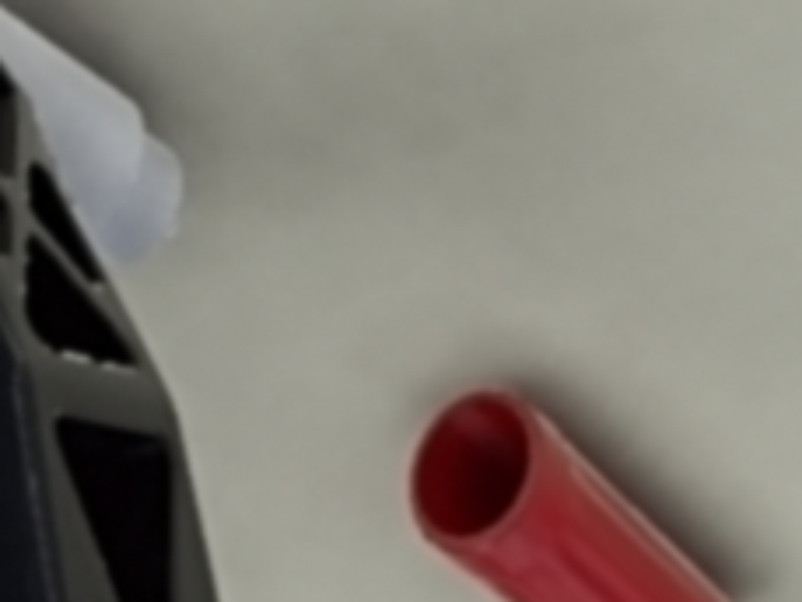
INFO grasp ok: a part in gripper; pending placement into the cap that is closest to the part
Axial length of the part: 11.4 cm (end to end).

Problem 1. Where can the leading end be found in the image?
(172,229)

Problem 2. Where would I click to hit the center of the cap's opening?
(472,466)

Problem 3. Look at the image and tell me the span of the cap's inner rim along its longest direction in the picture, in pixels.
144 px

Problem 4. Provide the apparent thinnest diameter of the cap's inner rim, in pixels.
106 px

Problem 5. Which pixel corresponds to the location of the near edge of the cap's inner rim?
(515,504)

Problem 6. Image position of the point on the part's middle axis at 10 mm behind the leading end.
(93,174)

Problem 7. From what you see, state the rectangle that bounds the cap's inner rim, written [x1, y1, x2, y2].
[416, 400, 530, 537]

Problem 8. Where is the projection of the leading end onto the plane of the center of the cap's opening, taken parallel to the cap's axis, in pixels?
(443,467)

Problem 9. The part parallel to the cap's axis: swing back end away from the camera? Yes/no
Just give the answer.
Yes

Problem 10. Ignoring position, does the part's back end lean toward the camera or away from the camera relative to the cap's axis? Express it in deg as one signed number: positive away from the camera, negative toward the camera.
-8

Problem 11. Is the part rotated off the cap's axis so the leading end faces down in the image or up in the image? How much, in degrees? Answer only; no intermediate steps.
Up, 5°

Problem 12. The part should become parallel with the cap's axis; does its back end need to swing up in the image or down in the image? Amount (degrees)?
Up, 5°

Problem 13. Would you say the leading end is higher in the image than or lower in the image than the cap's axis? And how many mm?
Lower, 2 mm

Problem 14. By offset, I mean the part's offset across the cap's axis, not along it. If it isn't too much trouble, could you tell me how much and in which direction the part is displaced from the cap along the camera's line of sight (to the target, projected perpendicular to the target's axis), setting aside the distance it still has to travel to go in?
3 mm away from the camera

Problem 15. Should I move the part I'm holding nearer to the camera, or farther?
I should move it nearer.
